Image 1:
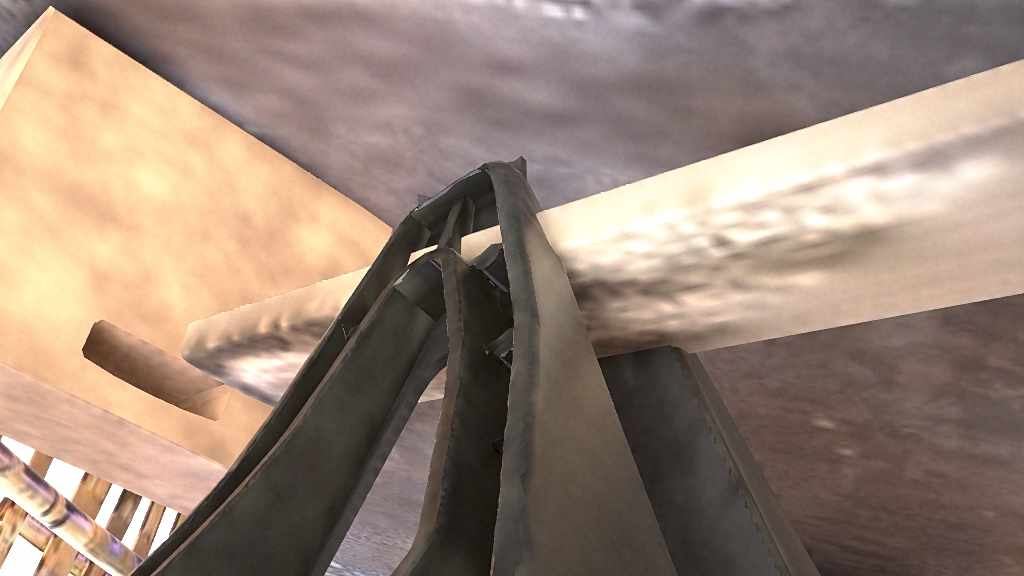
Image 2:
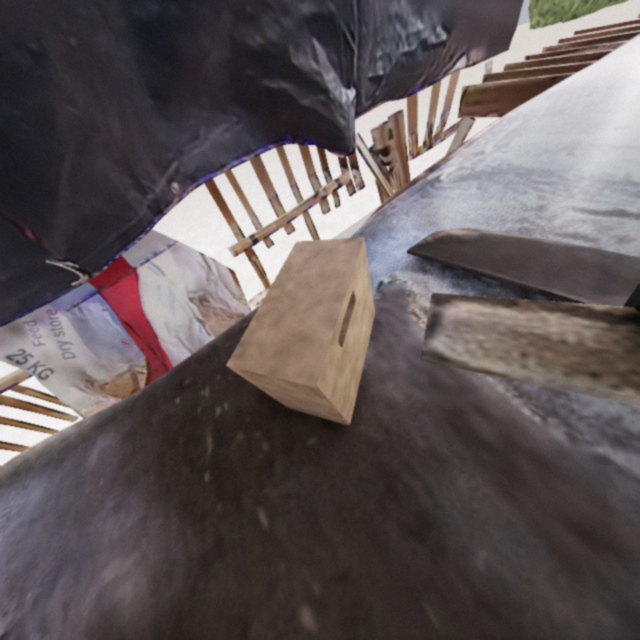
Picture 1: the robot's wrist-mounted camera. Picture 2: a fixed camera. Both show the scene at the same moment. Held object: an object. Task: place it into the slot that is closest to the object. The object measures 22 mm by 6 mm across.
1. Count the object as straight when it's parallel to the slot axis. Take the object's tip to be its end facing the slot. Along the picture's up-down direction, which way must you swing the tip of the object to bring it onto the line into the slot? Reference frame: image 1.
Downward
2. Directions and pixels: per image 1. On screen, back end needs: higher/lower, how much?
Higher, 4°
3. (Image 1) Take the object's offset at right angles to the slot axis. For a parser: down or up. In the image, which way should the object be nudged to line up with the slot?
up
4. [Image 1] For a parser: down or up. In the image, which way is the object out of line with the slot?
down
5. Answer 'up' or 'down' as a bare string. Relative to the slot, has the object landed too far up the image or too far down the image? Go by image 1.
down
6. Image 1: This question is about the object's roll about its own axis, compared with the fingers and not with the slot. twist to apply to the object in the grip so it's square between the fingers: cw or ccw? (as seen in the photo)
cw
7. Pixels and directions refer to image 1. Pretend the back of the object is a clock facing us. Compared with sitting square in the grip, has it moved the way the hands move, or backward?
It has moved backward, 8°.
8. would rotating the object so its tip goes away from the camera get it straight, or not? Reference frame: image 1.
yes
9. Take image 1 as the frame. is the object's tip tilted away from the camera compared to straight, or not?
no
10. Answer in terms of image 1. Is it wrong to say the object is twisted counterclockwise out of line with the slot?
No
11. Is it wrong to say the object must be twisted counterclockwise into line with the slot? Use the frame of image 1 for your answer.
Yes
